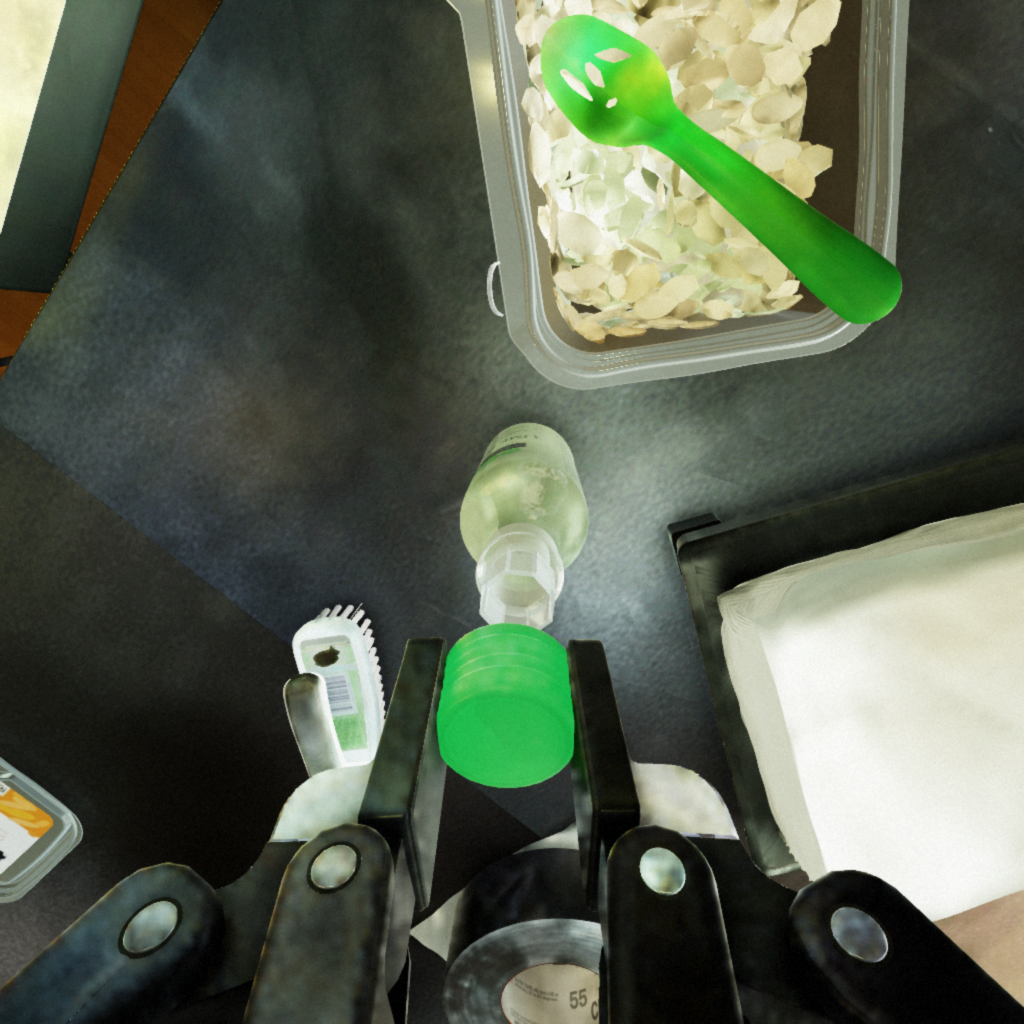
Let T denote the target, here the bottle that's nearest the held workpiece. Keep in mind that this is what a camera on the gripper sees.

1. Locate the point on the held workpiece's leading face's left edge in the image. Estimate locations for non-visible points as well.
(446, 664)
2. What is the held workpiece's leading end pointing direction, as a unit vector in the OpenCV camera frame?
[0.03, -0.44, 0.90]
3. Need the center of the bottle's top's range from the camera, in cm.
14.0 cm
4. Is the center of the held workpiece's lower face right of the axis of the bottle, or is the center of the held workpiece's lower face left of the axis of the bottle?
Left
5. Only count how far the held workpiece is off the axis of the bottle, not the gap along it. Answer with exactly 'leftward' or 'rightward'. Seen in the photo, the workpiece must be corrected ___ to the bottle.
rightward
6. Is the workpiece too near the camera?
Yes
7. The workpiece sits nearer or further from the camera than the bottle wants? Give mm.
Nearer, 1.6 mm.
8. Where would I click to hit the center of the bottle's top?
(517, 604)
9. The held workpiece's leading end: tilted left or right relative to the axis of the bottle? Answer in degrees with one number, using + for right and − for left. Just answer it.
-1.3
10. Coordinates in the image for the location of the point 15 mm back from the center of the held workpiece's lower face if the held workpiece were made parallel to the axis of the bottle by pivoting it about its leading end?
(504, 719)
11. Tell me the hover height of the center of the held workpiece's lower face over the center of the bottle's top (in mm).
31.2 mm
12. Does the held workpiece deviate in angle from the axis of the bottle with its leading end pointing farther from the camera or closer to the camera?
Closer
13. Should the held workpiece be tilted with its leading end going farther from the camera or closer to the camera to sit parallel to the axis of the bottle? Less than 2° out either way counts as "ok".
Farther
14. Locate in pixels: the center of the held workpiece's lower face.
(509, 668)
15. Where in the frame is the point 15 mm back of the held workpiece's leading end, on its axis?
(505, 729)
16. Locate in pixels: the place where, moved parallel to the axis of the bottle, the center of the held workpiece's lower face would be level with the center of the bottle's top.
(515, 598)
